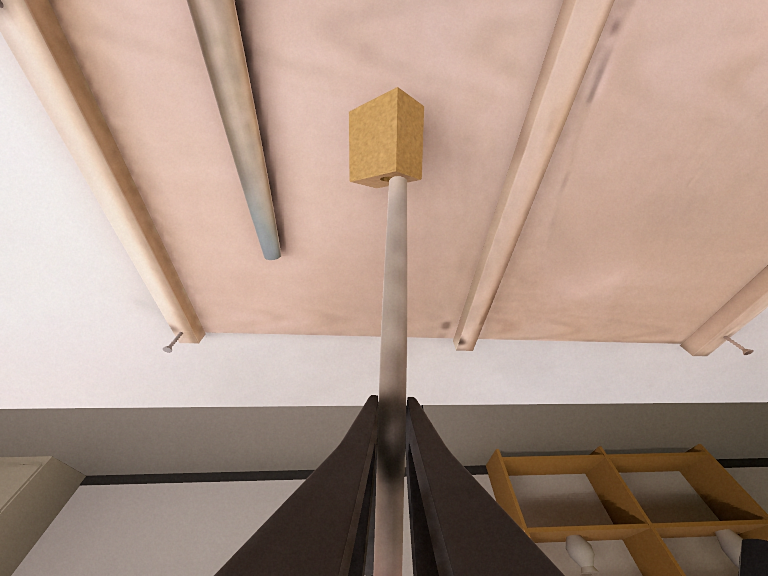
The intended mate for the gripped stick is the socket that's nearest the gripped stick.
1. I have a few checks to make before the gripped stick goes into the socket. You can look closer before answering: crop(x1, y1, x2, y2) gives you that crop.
crop(350, 130, 470, 250)
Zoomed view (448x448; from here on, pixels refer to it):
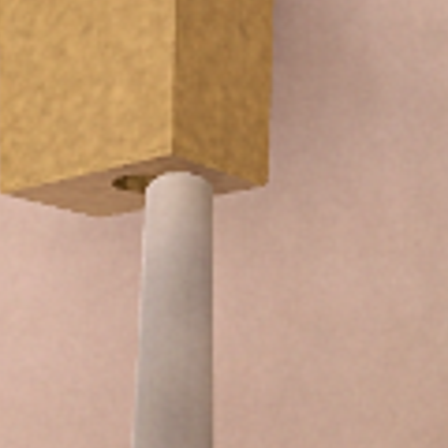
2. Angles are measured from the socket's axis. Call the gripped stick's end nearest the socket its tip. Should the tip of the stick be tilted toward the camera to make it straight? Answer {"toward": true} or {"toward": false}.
{"toward": true}
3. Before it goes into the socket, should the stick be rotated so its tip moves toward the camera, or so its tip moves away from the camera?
It should be rotated so its tip moves toward the camera.
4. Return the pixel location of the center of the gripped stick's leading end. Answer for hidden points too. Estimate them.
[179, 191]
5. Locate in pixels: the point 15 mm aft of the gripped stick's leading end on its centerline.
[176, 311]
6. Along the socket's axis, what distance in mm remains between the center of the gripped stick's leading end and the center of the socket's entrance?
3.0 mm
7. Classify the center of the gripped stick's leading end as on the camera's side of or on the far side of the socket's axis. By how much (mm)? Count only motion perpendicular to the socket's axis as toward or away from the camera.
8.6 mm to the camera's side
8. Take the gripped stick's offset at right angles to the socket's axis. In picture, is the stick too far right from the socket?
Yes
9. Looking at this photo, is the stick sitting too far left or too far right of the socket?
It's sitting too far right.
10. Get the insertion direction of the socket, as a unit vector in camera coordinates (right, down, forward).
[0.01, -0.99, -0.16]
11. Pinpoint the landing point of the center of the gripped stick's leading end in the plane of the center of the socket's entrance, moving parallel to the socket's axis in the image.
[180, 165]
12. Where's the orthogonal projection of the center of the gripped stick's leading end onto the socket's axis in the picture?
[149, 208]
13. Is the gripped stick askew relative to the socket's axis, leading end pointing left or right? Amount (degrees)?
1° right
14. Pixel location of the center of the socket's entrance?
[149, 183]
